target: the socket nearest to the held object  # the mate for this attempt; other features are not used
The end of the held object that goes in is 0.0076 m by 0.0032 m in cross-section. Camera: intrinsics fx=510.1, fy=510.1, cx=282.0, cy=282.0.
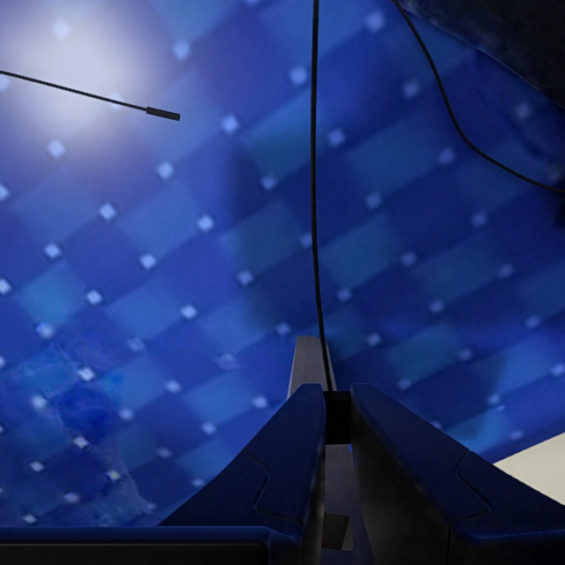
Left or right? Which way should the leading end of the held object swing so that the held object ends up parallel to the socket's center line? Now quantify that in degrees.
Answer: Left, 10°

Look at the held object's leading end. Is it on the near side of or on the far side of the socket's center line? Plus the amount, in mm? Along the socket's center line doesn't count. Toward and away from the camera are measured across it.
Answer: Far side, 8.6 mm

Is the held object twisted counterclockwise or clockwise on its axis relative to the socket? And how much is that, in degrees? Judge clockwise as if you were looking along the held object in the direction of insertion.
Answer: Counterclockwise, 2°

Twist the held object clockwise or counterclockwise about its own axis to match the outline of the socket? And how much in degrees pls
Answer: Clockwise, 2°

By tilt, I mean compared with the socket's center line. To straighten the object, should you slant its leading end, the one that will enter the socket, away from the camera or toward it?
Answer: away

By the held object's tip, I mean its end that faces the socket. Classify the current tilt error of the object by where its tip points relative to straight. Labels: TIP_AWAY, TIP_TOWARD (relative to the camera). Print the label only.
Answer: TIP_TOWARD
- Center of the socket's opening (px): [321, 529]
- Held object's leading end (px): [335, 440]
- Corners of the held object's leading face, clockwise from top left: [318, 436], [351, 435], [353, 445], [319, 446]
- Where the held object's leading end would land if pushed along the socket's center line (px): [322, 496]
